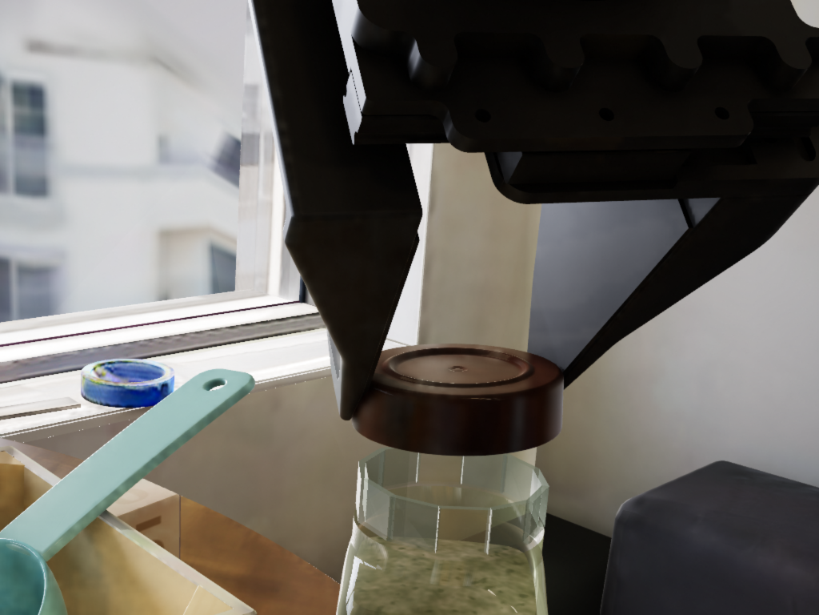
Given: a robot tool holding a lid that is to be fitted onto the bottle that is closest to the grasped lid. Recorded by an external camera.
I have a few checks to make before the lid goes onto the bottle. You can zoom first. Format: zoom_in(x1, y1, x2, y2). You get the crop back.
zoom_in(320, 305, 630, 615)
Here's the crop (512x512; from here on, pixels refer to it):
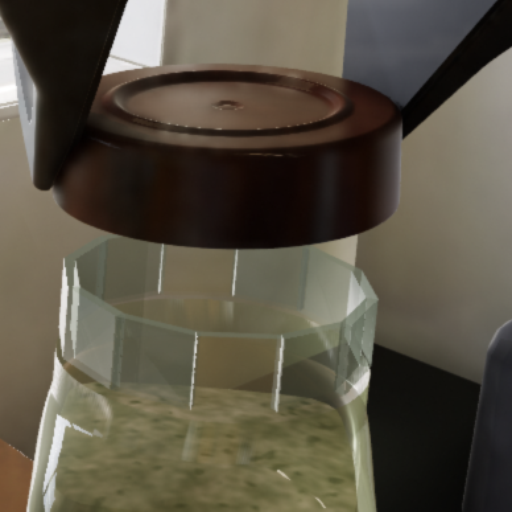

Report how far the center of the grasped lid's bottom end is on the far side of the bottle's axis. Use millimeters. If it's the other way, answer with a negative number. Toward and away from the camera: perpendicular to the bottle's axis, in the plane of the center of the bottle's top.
14

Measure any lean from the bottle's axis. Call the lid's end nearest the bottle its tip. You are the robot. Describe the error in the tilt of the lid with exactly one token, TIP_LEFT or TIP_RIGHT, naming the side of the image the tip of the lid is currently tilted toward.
TIP_RIGHT

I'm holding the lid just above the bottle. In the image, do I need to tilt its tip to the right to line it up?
No

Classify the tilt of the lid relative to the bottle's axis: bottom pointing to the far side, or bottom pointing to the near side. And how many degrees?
0.0°

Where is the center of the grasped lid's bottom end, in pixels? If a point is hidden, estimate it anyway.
(225, 193)

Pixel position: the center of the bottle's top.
(219, 278)

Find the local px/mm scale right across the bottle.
8.1

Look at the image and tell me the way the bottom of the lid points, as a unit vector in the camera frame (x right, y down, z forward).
[-0.01, 0.98, 0.21]

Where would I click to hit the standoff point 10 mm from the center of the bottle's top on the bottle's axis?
(226, 200)

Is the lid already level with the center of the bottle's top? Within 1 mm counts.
No

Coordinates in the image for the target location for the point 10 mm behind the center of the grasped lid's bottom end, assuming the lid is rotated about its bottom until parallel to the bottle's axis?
(231, 118)

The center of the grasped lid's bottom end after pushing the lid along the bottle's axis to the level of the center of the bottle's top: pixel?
(220, 242)
